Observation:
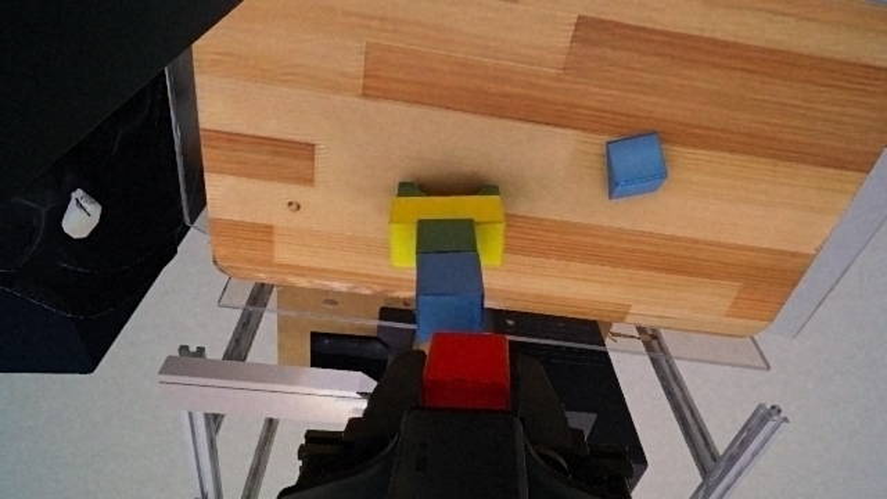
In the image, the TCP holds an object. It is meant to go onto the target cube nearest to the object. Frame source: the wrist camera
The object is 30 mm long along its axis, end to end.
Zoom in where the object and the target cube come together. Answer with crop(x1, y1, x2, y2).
crop(360, 269, 590, 499)
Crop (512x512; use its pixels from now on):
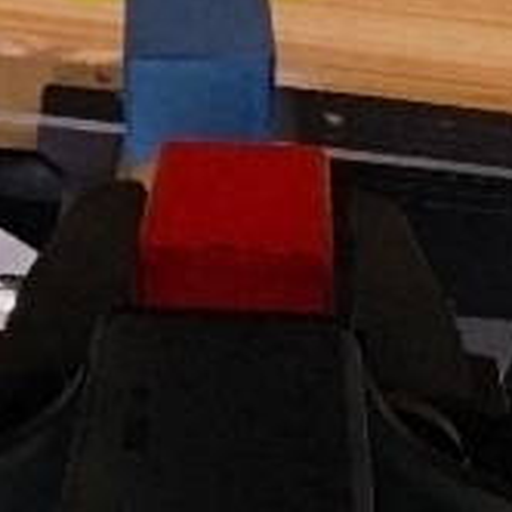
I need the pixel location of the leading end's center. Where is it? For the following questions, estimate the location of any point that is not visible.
(241, 211)
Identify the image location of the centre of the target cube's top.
(200, 112)
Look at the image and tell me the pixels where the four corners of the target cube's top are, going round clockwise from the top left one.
(121, 56), (278, 53), (273, 165), (127, 168)
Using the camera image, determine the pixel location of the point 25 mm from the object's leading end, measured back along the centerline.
(235, 303)
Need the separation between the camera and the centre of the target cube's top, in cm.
23.7 cm
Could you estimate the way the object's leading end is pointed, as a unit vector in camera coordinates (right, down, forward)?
[0.08, -0.38, 0.92]
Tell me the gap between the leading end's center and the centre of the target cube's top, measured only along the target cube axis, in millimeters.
25.4 mm
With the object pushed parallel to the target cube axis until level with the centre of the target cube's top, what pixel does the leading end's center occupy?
(234, 113)
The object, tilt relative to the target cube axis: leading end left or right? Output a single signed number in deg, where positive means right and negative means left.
5
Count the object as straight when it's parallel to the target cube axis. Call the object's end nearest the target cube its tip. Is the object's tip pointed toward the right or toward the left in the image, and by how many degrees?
Toward the right, 5°
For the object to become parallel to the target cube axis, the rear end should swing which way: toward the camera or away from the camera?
Away
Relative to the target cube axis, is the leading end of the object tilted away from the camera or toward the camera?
Away
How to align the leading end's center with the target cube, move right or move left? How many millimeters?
Left, 6.6 mm
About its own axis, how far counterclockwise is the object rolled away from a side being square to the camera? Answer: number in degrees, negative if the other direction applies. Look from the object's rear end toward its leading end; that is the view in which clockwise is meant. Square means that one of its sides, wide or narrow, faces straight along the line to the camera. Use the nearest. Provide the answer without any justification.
2
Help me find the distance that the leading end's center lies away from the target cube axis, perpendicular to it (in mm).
6.7 mm
